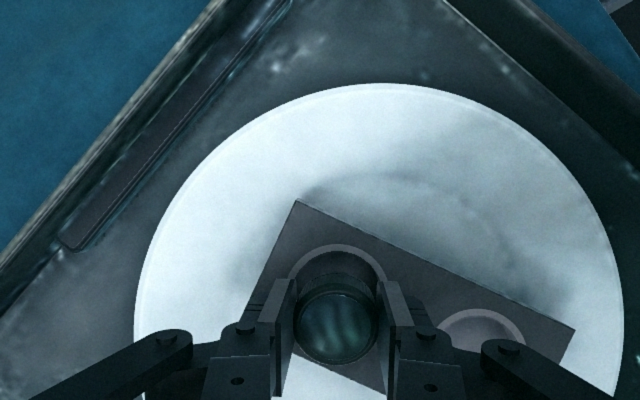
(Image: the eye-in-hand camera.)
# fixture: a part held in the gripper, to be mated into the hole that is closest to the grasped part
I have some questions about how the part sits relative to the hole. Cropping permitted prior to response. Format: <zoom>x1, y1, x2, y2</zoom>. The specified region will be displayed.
<zoom>180, 180, 400, 400</zoom>
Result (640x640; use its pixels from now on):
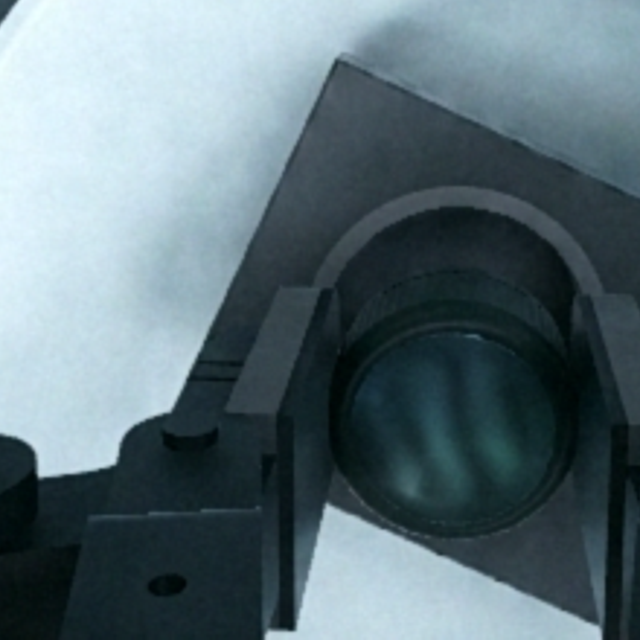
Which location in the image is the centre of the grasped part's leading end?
(454, 372)
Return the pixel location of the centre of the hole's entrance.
(456, 340)
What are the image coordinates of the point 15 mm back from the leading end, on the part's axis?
(452, 427)
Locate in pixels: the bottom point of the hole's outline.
(456, 474)
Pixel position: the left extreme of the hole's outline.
(322, 341)
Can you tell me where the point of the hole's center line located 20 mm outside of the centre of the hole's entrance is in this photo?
(468, 384)
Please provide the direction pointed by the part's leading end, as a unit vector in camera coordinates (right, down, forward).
[0.05, -0.17, 0.98]
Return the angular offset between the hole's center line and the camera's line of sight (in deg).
14.3°
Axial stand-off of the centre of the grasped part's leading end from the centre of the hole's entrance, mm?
Unclear when looking along the axis: probably 0 to 16 mm. A look from the side would help.
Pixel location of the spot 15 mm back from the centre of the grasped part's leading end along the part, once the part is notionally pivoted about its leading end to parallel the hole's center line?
(462, 408)
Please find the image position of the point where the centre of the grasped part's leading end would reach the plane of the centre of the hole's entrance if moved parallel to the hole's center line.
(452, 365)
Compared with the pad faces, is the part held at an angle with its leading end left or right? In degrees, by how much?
right, 0.1°
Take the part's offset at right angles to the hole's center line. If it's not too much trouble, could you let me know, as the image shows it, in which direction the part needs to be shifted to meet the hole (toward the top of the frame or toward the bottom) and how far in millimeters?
Toward the top of the frame, 3.2 mm
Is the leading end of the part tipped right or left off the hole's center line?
right
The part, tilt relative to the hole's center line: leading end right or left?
right
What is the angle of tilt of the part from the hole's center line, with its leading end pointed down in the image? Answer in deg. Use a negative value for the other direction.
-8.5
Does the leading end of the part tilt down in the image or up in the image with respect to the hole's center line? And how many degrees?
up, 8.5°
